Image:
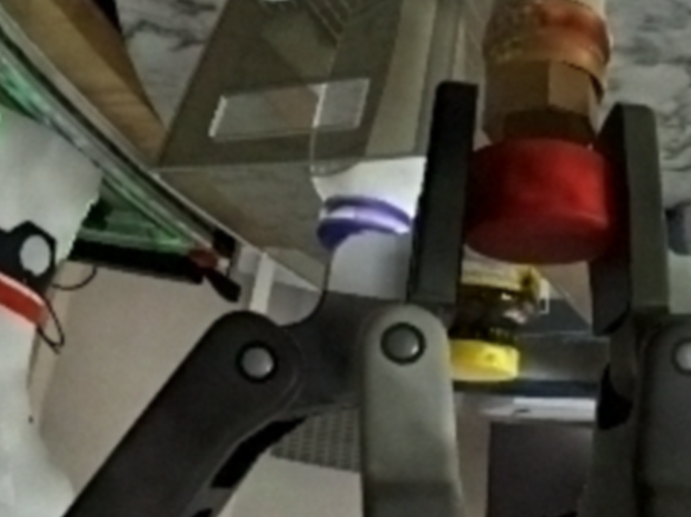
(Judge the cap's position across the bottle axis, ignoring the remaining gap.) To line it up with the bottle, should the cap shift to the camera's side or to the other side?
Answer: the other side
